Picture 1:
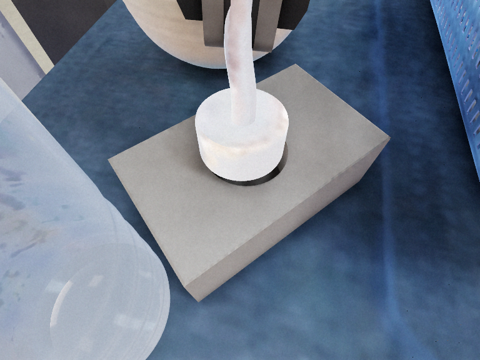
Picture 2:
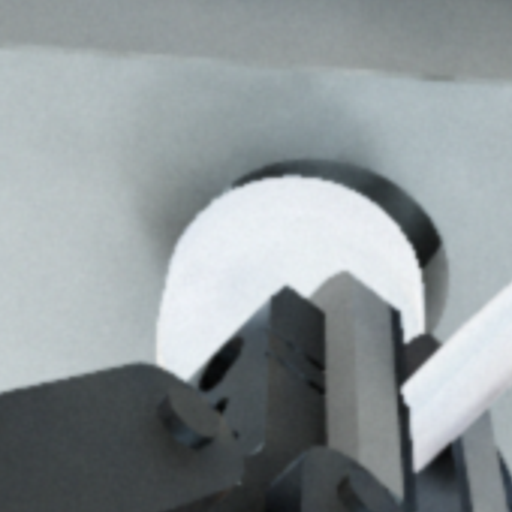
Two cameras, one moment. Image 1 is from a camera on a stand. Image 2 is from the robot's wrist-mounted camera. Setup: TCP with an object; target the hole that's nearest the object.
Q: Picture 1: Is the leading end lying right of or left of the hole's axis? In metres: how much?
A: left, 0.0019 m
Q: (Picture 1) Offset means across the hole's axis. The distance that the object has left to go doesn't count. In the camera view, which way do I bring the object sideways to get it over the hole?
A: To the right
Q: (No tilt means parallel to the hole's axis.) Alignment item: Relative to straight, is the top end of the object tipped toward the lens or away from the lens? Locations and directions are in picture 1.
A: The top end is tipped 4.0° away from the lens.
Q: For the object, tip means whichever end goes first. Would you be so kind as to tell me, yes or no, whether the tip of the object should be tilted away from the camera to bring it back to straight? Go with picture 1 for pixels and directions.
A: Yes
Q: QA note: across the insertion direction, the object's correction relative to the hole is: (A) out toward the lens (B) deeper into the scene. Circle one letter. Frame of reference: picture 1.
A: B
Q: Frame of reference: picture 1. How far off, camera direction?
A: 1.7 mm too close to the camera.
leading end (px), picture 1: (241, 149)
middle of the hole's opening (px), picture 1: (246, 149)
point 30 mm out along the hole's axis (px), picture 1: (248, 87)
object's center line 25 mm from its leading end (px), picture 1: (242, 94)
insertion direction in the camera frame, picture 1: [0.00, 0.51, 0.86]
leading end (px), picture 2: (295, 287)
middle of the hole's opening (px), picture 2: (317, 277)
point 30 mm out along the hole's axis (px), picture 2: (297, 413)
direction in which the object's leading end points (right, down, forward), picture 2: [0.00, -0.50, 0.87]
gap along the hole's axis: 0.0024 m
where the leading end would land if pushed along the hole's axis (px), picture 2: (296, 277)
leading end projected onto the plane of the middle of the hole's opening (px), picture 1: (241, 153)
